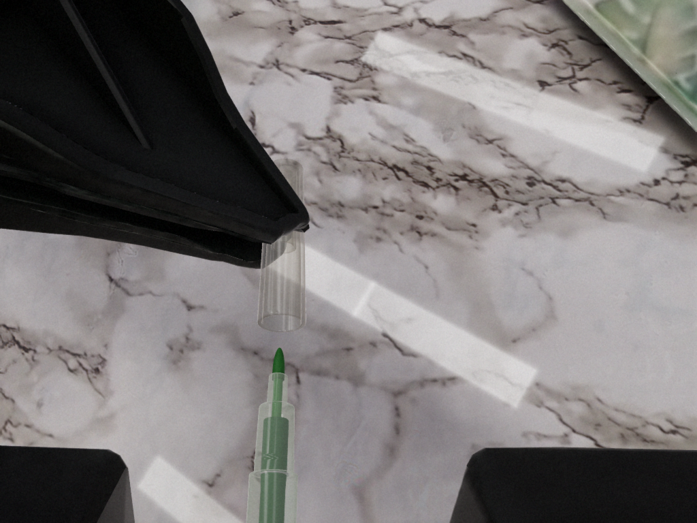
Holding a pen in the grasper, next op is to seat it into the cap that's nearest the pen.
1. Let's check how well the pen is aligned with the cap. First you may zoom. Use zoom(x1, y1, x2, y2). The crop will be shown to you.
zoom(150, 260, 360, 470)
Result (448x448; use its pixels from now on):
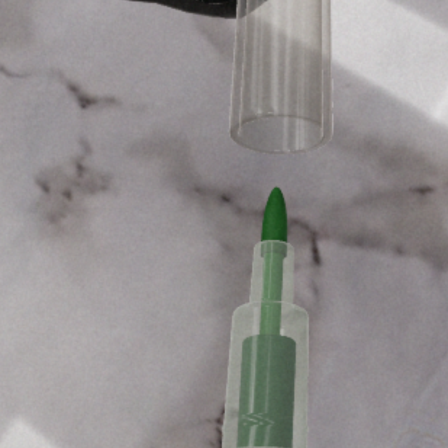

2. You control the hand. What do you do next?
Move the pen 3.2 mm closer to the camera. Then slide it straight in.
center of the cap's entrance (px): [280, 134]
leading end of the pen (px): [276, 186]
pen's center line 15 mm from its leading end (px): [270, 331]
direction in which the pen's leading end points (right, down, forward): [0.00, -0.88, 0.48]
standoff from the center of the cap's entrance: 4.4 mm
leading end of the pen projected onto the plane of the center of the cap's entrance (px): [277, 147]
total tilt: 1°
